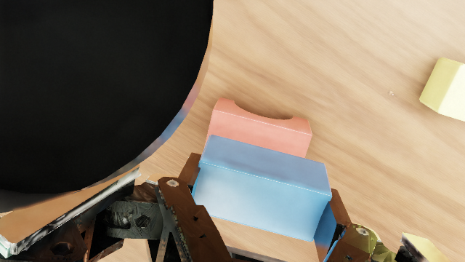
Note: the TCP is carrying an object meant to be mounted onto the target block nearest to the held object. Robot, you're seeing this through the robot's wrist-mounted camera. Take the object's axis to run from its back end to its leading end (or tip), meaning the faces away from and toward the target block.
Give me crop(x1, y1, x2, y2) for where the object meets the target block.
crop(150, 42, 370, 262)
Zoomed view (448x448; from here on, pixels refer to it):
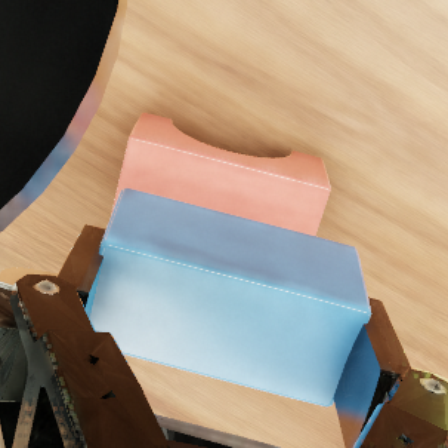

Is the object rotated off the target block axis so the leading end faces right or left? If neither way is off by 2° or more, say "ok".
ok

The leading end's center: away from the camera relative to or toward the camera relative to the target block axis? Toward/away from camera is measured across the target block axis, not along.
Away

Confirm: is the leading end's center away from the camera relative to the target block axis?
Yes

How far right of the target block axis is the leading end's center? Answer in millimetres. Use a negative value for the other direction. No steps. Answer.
3.1

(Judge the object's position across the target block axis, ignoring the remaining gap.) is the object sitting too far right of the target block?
yes

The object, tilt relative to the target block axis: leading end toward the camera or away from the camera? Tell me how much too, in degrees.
7° toward

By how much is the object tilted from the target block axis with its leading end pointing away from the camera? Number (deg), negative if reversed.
-7

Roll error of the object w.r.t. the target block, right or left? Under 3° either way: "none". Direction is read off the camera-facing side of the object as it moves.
none

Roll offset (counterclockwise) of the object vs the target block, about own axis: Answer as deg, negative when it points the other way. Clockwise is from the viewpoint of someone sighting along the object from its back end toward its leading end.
-1

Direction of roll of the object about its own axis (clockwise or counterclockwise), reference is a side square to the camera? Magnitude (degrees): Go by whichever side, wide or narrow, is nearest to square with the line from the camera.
11° clockwise
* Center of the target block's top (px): (218, 207)
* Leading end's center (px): (225, 262)
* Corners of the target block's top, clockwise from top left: (129, 135), (332, 186), (304, 277), (108, 227)
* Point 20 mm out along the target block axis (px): (215, 233)
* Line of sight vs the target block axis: 20°
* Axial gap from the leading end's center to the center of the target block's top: 33.1 mm
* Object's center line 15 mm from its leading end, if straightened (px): (224, 288)
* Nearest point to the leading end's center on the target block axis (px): (214, 252)
